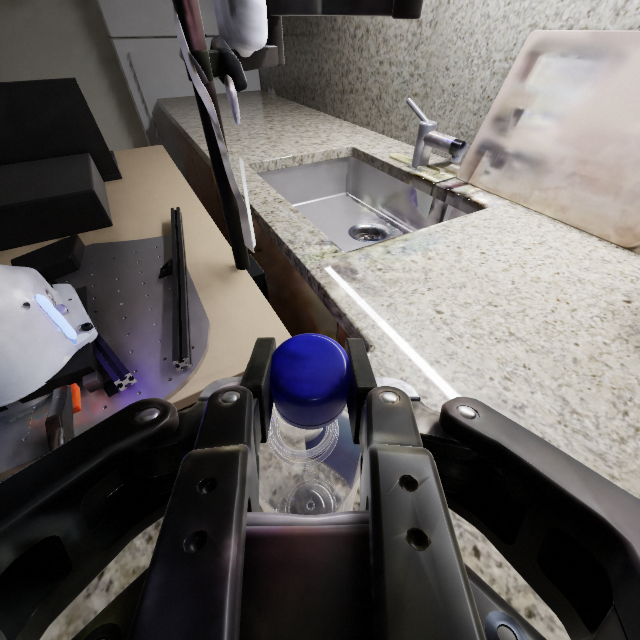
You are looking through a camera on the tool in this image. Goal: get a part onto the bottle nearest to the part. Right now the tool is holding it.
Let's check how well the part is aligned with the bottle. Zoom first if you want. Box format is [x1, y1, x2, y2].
[230, 310, 380, 460]
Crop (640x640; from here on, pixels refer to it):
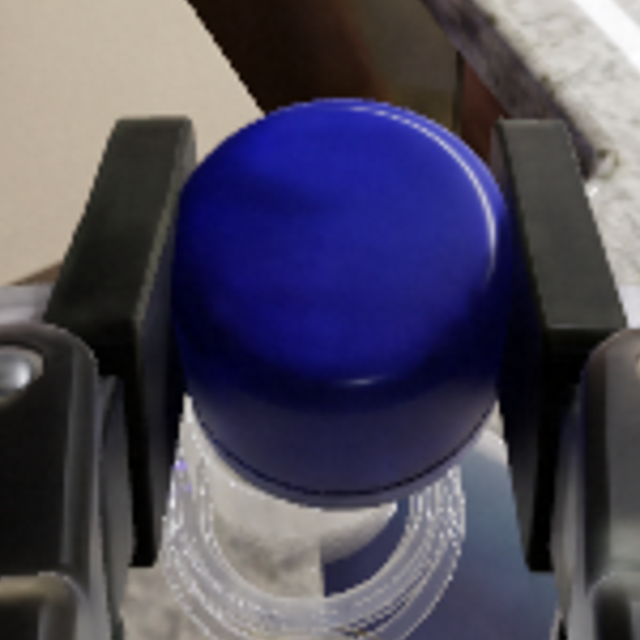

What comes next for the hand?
Tilt the part's back end 5.2° away from the camera, pivoting on its lower end. Move the part 4.8 mm left. Then slide it straight on.
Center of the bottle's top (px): [299, 394]
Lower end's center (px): [344, 353]
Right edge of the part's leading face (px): [501, 339]
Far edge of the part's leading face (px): [332, 218]
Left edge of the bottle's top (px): [174, 406]
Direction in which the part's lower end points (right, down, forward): [0.00, 0.64, 0.77]
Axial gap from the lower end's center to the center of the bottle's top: 8.1 mm
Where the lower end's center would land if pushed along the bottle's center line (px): [346, 396]
